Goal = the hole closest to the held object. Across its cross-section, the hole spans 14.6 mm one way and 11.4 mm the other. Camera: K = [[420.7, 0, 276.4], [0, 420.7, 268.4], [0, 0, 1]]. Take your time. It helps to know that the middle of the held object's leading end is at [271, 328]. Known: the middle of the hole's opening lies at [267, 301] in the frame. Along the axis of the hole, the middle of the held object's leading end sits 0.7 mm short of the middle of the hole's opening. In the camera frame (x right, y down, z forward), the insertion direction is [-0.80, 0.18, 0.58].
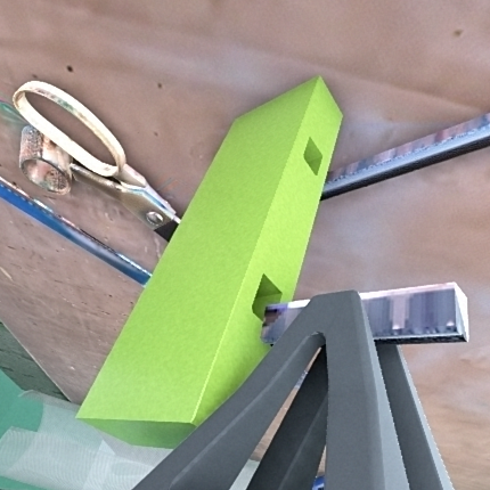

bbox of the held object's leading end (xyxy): [259, 305, 283, 350]
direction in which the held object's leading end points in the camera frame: [-0.78, 0.17, 0.60]
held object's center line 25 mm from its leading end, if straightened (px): [342, 319]
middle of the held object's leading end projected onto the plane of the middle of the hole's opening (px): [270, 328]
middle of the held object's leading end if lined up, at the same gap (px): [269, 300]
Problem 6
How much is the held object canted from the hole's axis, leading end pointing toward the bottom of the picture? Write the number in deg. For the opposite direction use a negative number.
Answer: -1
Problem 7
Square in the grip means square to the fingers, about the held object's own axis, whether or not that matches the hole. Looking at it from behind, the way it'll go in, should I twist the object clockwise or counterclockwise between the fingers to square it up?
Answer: clockwise
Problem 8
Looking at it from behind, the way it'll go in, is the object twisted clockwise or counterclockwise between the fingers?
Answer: counterclockwise
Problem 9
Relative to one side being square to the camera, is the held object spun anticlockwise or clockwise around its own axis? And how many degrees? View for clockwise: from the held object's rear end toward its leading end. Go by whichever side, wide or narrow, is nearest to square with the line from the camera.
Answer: 24° clockwise
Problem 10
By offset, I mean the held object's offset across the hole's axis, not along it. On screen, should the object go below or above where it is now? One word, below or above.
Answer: above
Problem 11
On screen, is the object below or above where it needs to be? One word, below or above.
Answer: below
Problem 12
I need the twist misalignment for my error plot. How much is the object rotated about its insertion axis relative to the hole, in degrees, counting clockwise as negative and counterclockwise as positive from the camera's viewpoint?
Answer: 12°
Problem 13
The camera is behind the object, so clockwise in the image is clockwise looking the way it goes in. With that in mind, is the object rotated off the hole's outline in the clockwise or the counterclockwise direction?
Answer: It's rotated off in the counterclockwise direction.
